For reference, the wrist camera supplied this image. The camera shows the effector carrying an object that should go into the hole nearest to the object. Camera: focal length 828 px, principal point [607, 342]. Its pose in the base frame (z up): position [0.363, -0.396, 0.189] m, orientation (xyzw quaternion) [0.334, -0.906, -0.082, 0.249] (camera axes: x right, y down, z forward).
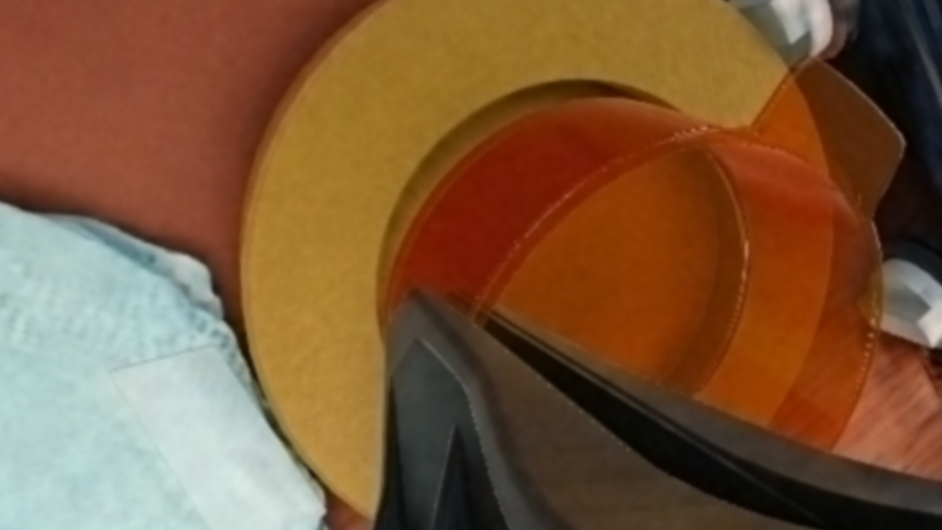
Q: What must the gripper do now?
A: Swing the object's rear end 7 degrees left and 7 degrees up in the image, pivoting on its leading end. Shift the object 4.8 mm right. Then slide it straight in.
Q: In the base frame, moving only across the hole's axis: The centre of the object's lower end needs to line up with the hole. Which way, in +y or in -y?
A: -y
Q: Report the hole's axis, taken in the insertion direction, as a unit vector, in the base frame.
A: [0.00, 0.00, -1.00]
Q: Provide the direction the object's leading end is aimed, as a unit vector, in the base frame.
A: [0.17, -0.01, -0.99]
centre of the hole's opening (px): [580, 287]
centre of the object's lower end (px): [585, 307]
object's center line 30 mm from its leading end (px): [667, 372]
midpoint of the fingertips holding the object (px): [425, 305]
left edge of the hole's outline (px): [376, 312]
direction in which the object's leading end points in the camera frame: [-0.50, -0.41, 0.77]
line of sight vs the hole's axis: 27 degrees
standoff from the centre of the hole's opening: 15.2 mm
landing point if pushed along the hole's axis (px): [559, 287]
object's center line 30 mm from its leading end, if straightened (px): [650, 355]
